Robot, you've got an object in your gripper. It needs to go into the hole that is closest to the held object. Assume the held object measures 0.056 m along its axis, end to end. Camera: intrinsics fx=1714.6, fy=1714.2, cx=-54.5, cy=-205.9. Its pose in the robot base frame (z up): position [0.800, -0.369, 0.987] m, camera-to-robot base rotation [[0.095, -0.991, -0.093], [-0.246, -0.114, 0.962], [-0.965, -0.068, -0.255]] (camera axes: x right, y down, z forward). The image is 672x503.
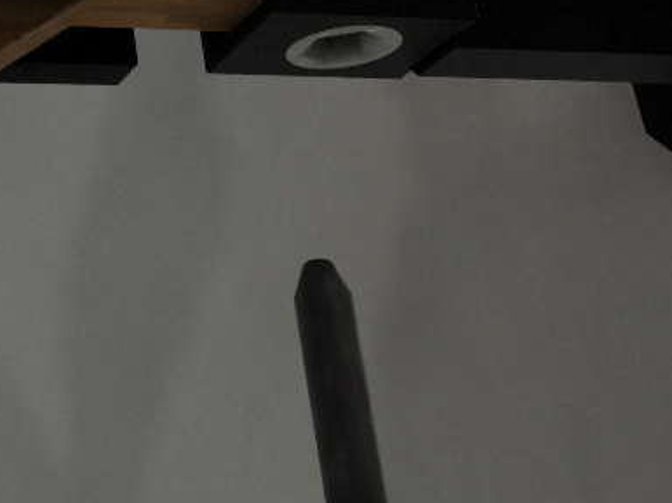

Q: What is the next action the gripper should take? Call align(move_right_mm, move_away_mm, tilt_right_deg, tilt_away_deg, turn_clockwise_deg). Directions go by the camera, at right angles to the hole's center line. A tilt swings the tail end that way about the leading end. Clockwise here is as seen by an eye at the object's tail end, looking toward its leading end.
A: align(7.5, 4.7, 1, 0, 0)

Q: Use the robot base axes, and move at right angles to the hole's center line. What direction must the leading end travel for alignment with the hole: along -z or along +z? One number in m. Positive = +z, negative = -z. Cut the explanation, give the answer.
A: -0.009

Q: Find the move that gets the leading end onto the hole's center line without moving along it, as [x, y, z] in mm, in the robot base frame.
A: [-0.3, 0.4, -8.9]

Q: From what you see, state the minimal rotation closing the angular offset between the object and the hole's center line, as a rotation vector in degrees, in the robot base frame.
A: [0, -1, 0]
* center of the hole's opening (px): (343, 47)
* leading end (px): (316, 261)
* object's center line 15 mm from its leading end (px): (340, 400)
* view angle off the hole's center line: 70°
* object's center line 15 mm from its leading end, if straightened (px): (341, 400)
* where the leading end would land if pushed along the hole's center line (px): (278, 43)
